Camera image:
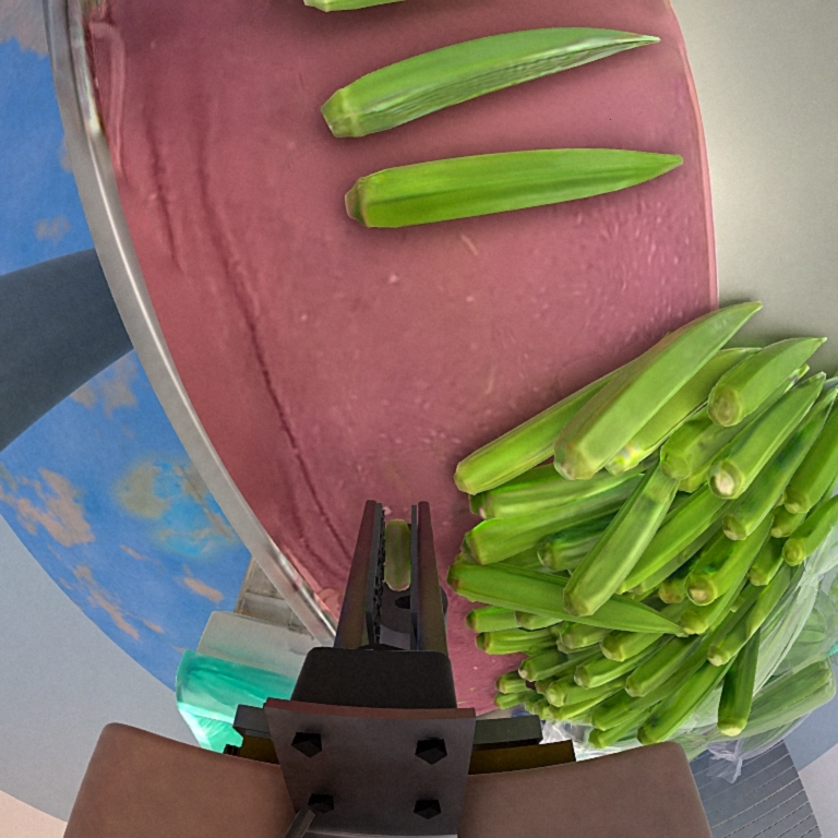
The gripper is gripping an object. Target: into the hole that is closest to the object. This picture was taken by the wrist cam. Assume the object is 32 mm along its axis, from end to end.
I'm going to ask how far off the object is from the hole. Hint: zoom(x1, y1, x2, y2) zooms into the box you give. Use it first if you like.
zoom(300, 470, 510, 680)
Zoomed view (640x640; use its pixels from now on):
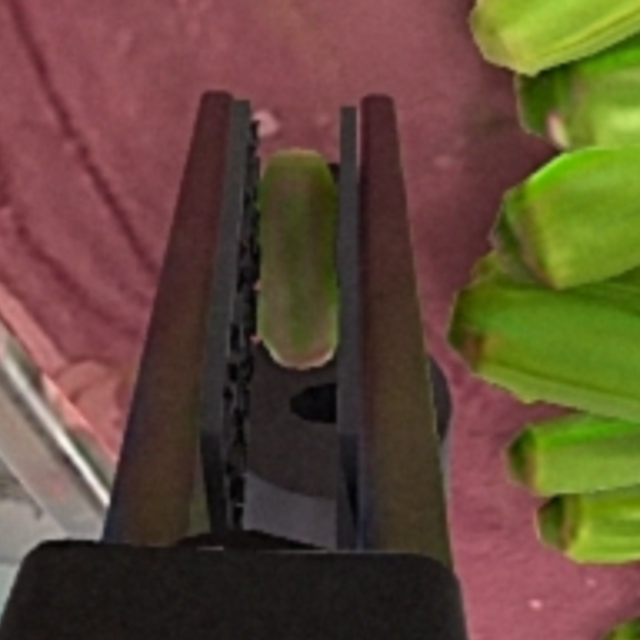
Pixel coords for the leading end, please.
(303, 355)
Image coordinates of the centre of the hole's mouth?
(334, 403)
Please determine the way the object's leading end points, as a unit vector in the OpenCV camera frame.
[0.04, 0.96, 0.28]
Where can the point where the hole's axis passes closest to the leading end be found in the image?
(327, 309)
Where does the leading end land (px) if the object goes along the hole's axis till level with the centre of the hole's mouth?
(312, 446)
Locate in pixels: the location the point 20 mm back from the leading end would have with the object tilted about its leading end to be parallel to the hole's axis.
(293, 258)
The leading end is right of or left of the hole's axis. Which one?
Left
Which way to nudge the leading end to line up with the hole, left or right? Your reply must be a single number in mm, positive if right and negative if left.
4.0
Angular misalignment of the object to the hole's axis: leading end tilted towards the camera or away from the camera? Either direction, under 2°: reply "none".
Towards
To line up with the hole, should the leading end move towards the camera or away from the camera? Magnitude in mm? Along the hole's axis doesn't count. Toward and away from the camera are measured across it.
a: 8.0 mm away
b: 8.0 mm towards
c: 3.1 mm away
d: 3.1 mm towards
a
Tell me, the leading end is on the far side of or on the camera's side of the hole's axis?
Camera's side
